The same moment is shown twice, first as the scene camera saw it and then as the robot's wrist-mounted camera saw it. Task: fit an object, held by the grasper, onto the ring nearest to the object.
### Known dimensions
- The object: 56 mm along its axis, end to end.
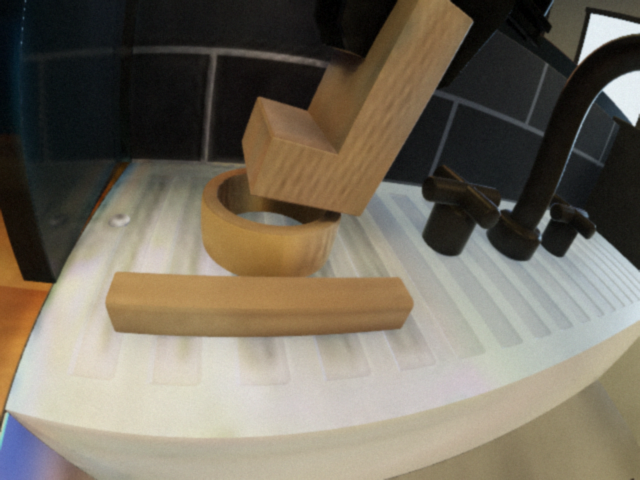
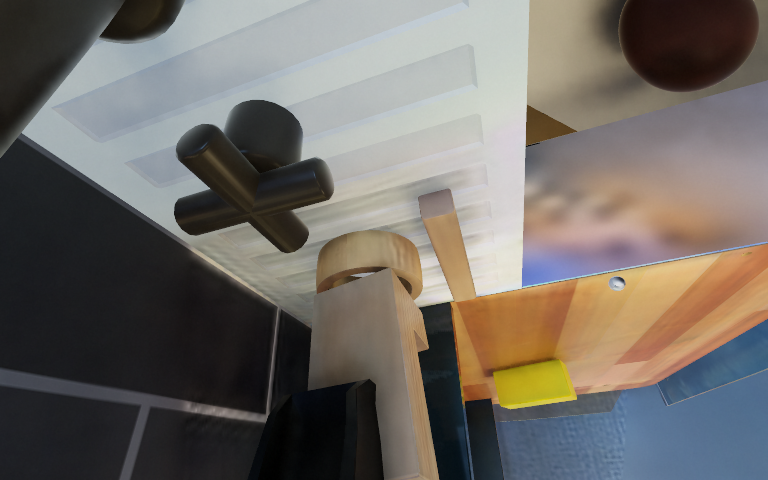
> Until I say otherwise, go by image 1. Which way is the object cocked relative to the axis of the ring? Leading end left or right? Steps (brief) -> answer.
Leading end at (297, 176)
30 mm back along its center line: (344, 75)
If it were straight, that would be at (319, 66)
The difference has a component of 26.0 px right
At about 4.2 px/mm, that's 26.0 / 4.2 = 6.2 mm
Its tail end leans asin(6.2 / 30) = 12° that way, so its leading end points left
=> Left
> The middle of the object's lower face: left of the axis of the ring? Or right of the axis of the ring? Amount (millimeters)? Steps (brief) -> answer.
Leading end at (297, 176), ring at (273, 195)
Gap along the axis ≈ 7.2 mm
Pushed straight on, it lands at (292, 200)
Its miss has a component of 20.0 px right
Scale that way ≈ 3.54 px/mm
Offset = 20.0 / 3.54 = 5.6 mm
=> Right, 5.6 mm
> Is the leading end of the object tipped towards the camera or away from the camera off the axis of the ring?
Away
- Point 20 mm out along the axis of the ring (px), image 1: (284, 127)
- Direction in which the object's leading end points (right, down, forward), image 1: [-0.40, 0.73, 0.55]
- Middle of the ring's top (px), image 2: (370, 292)
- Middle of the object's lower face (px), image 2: (370, 303)
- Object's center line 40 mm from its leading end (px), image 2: (379, 426)
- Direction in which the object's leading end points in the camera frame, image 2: [-0.09, -0.69, 0.72]
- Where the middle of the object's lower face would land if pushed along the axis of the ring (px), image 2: (369, 285)
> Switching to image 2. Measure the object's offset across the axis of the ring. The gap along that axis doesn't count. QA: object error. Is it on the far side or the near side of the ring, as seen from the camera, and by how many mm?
Near side, 5.7 mm
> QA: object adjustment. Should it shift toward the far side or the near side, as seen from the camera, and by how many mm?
Far side, 5.7 mm
